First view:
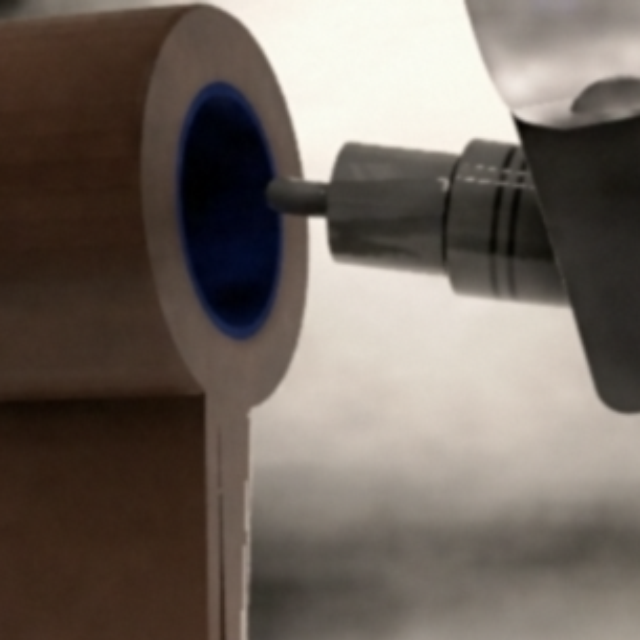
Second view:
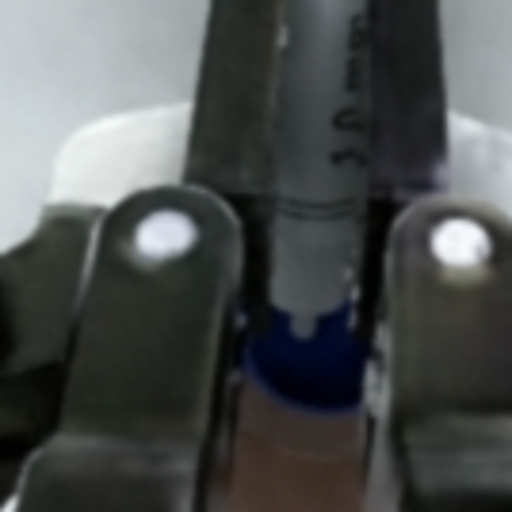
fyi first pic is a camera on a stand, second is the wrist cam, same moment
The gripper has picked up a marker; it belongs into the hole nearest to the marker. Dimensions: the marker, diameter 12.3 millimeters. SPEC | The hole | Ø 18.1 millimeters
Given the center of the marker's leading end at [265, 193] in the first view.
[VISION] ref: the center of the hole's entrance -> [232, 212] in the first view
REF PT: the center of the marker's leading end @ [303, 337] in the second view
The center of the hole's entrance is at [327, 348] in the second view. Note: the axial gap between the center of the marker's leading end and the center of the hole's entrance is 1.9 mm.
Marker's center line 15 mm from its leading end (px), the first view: [445, 215]
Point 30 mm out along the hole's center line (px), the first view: [594, 191]
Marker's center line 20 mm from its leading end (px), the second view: [313, 191]
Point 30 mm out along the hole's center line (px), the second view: [348, 156]
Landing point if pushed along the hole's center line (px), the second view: [302, 348]
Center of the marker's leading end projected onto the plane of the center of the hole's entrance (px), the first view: [244, 194]
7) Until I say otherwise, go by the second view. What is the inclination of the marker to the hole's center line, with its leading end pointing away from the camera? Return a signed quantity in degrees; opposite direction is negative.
-11
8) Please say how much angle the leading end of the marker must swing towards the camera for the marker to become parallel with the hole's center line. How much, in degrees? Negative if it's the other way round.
-11
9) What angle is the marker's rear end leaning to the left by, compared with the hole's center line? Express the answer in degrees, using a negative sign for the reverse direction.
1
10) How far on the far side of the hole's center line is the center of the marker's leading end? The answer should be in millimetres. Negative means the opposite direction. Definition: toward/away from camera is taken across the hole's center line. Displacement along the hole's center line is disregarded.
-0.3
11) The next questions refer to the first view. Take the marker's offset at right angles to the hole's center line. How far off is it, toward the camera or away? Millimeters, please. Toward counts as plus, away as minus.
-2.7 mm
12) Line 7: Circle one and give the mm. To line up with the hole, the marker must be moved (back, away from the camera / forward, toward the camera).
Forward, toward the camera, 2.7 mm
